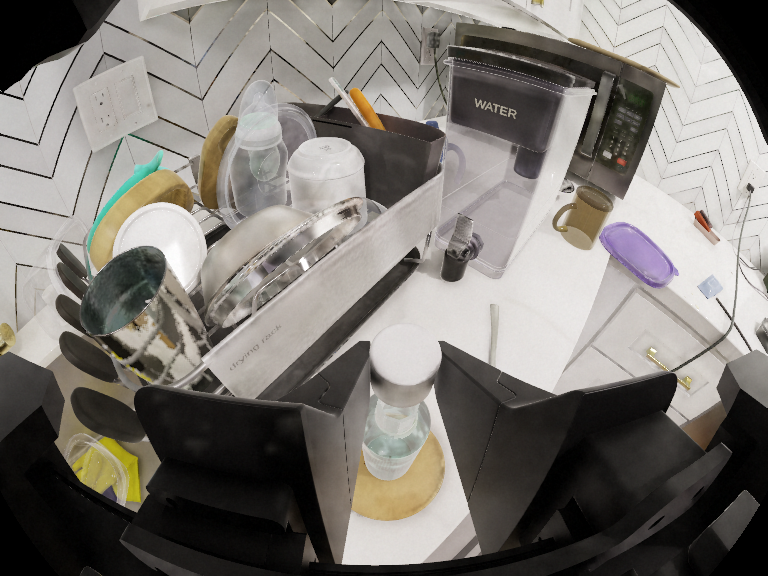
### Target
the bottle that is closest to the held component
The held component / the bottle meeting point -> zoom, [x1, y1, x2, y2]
[350, 330, 460, 440]
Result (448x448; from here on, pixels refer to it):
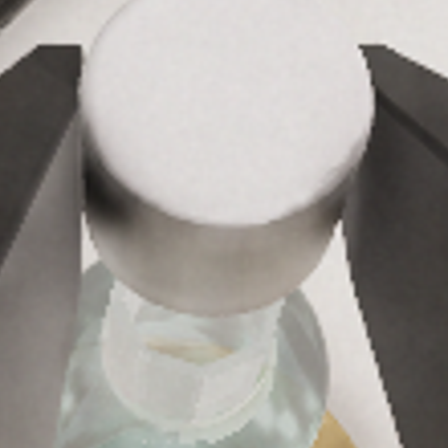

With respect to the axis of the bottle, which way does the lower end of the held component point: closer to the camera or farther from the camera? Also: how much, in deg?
1 degree farther

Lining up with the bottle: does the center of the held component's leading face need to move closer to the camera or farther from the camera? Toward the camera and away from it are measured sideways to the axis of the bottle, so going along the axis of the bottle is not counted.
closer

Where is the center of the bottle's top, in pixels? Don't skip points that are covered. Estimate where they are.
[198, 296]

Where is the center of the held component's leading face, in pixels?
[211, 199]

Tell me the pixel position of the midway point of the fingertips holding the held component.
[188, 101]

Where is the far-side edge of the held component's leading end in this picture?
[230, 90]

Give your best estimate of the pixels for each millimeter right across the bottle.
9.9

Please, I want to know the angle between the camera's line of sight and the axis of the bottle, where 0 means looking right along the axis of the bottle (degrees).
21

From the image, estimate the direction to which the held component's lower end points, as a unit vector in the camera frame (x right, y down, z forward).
[-0.01, 0.66, 0.75]

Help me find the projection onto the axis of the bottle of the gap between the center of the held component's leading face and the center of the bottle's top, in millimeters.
17

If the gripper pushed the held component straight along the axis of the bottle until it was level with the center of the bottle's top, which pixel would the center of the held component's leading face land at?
[198, 268]

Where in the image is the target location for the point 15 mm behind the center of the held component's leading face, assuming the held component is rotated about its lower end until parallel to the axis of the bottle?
[224, 119]

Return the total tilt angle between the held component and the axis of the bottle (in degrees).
1
